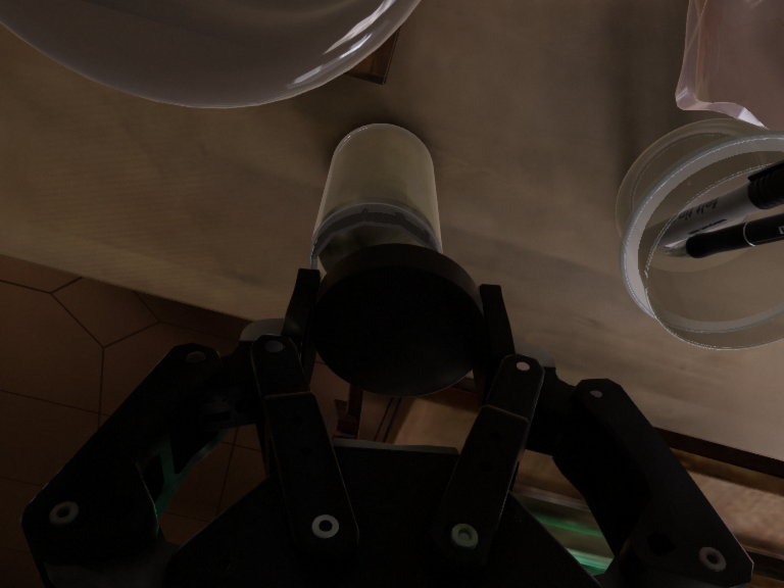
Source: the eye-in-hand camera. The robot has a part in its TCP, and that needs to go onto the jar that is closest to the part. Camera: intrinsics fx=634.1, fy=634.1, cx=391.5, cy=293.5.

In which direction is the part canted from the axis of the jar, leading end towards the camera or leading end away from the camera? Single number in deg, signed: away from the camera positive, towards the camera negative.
-3

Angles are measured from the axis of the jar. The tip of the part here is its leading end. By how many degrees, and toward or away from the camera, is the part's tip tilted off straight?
3 degrees, toward the camera.
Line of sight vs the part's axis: 38°
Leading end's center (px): (399, 311)
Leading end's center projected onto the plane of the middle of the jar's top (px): (400, 271)
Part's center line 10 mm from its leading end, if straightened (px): (398, 330)

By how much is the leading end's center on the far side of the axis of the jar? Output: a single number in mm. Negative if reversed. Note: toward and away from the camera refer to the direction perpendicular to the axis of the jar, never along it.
-4.4

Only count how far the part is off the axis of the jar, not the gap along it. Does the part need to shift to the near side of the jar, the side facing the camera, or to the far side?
far
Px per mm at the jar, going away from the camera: 2.4
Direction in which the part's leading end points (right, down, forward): [0.03, -0.59, 0.80]
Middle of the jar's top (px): (374, 280)
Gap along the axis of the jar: 23.8 mm
